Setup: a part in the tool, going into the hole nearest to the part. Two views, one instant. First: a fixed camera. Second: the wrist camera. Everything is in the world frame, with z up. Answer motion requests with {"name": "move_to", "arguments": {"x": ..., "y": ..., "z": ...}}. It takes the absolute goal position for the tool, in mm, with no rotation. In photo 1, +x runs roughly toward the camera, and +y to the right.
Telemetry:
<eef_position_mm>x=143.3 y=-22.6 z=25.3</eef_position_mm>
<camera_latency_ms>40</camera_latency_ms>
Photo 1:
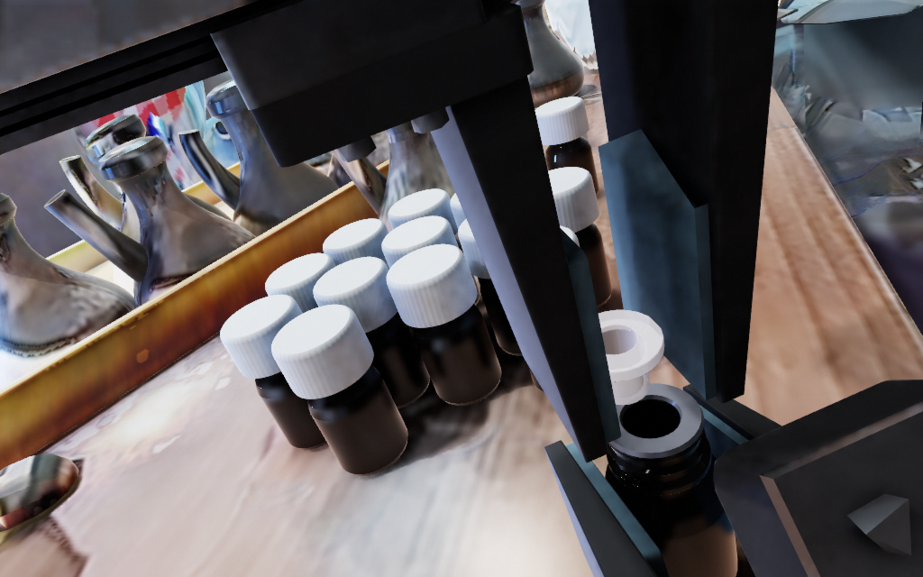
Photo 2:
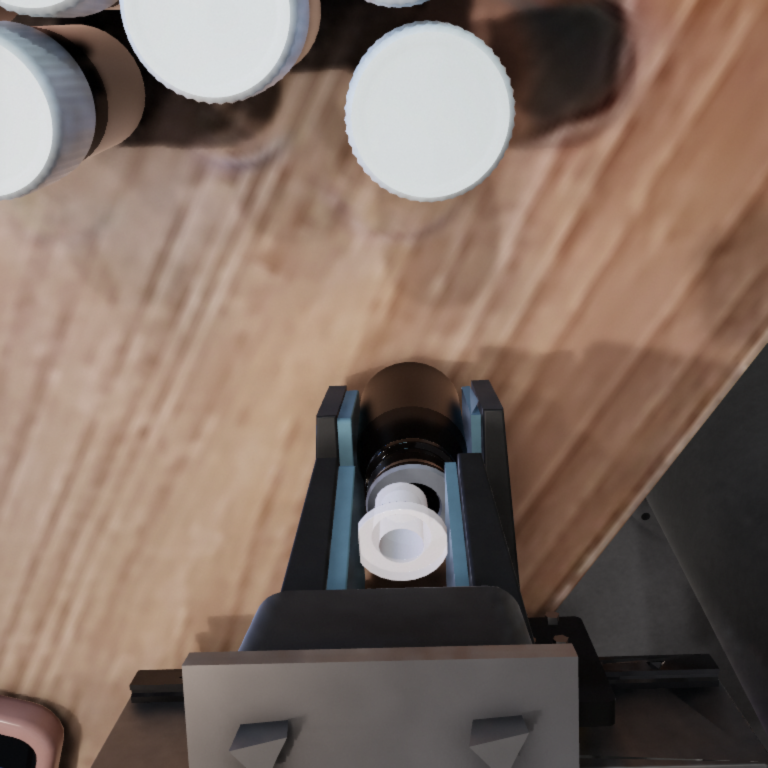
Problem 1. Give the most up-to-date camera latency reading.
40 ms
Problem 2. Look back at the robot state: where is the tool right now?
x=143.3 y=-22.6 z=25.3
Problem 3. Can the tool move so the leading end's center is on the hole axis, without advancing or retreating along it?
{"name": "move_to", "arguments": {"x": 147.4, "y": -19.3, "z": 25.3}}
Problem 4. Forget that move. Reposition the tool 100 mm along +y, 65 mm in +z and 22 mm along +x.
{"name": "move_to", "arguments": {"x": 165.3, "y": 77.4, "z": 90.3}}
